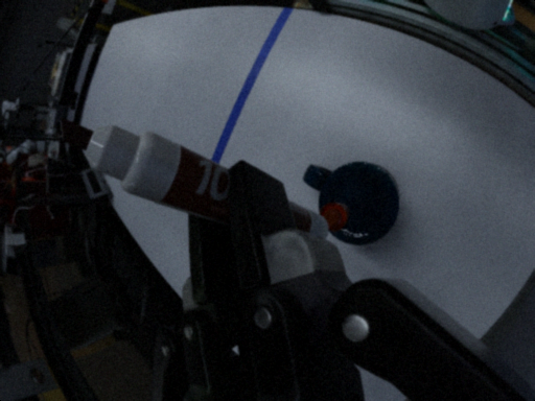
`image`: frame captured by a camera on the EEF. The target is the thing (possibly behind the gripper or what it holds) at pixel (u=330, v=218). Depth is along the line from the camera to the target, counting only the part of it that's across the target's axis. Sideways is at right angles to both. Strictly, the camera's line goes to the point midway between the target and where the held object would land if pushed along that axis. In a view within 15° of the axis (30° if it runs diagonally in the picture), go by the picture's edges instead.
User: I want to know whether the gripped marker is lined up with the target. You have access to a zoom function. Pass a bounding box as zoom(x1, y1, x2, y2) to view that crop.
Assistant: zoom(280, 180, 390, 290)
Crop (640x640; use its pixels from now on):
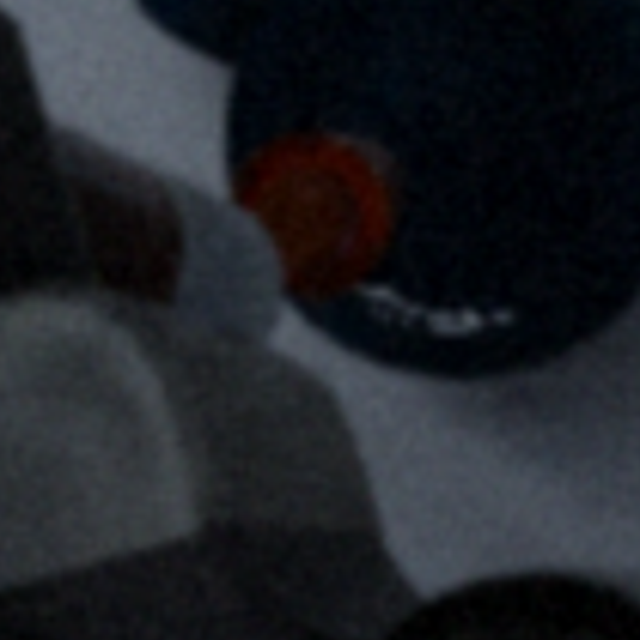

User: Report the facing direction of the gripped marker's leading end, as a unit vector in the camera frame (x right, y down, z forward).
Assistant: [0.64, 0.29, 0.71]

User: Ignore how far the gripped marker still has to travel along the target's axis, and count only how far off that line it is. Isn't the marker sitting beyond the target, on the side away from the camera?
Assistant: Yes

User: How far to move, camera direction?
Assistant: 3 mm toward the camera.

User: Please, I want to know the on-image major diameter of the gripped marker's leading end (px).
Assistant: 202 px

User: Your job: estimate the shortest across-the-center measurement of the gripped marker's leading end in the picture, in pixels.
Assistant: 171 px

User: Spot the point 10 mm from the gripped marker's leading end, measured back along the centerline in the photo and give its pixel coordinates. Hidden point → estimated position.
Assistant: (135, 276)

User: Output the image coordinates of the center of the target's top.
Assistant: (295, 224)

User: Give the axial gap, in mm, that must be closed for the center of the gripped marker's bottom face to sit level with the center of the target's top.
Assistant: 27 mm

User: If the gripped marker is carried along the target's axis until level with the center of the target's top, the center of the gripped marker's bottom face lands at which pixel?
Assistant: (275, 249)

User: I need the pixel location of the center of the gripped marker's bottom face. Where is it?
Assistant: (193, 298)

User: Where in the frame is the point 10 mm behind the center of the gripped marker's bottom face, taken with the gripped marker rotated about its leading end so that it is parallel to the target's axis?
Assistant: (154, 321)

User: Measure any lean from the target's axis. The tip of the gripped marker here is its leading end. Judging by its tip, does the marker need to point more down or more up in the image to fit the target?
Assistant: up

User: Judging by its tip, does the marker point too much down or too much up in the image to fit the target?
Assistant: down
